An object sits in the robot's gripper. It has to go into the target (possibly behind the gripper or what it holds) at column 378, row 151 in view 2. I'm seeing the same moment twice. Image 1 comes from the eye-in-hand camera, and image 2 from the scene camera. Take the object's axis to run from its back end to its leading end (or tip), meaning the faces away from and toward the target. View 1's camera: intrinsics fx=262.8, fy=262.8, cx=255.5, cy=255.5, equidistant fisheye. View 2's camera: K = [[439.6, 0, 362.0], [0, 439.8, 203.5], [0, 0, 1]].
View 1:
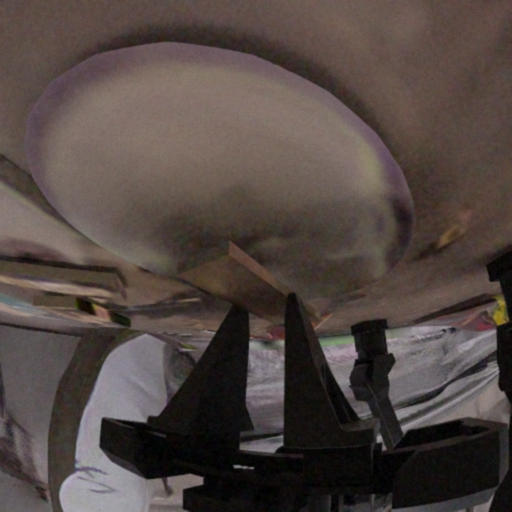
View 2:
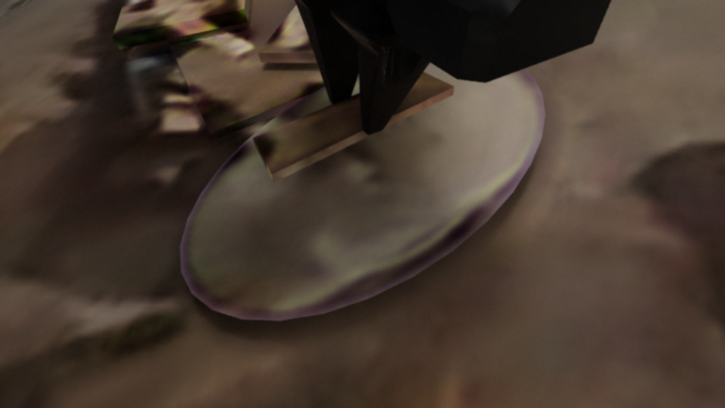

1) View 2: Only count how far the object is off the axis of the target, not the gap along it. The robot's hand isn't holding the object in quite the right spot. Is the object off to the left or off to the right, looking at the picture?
It's off to the left.

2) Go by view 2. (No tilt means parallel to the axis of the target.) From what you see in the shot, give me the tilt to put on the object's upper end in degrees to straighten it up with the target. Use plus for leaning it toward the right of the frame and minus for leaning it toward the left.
-3.2°

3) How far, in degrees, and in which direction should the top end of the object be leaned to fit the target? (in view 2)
3.2° to the left

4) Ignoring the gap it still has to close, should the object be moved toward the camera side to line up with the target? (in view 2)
Yes

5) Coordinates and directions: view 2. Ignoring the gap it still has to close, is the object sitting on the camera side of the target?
No

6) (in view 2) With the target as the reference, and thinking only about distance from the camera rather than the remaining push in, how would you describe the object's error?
Further from the camera than the target

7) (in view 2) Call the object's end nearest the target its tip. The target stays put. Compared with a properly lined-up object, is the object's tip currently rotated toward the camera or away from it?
The tip is rotated 2.0° toward the camera.

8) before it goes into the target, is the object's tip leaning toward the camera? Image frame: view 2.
yes

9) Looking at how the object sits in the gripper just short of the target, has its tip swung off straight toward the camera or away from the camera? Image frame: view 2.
Its tip has swung 2.0° toward the camera.
